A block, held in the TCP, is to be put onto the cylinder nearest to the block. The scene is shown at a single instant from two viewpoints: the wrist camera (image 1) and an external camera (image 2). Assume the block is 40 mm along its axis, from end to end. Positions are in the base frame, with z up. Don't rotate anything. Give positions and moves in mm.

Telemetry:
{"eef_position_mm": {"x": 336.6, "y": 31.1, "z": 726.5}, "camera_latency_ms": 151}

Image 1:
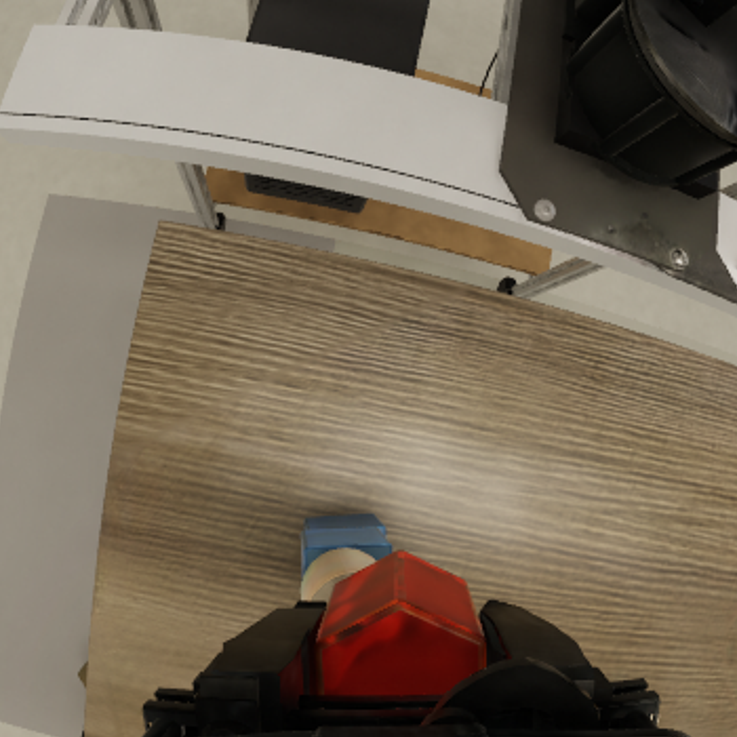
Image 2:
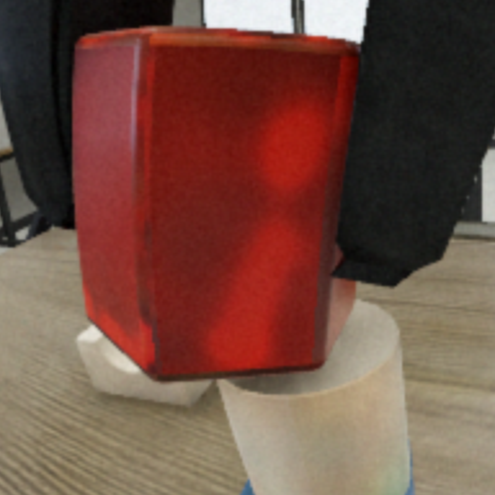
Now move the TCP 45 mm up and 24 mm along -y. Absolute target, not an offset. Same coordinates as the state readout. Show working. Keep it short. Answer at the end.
Now at {"x": 336.6, "y": 31.1, "z": 726.5}
Move by {"x": 0.0, "y": -24.0, "z": 45.0}
x: 336.6 + 0.0 = 336.6
y: 31.1 - 24.0 = 7.1
z: 726.5 + 45.0 = 771.5
Answer: {"x": 336.6, "y": 7.1, "z": 771.5}
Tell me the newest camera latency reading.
151 ms
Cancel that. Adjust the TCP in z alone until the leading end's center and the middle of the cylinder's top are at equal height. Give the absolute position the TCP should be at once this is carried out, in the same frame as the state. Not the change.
{"x": 336.6, "y": 31.1, "z": 722.2}
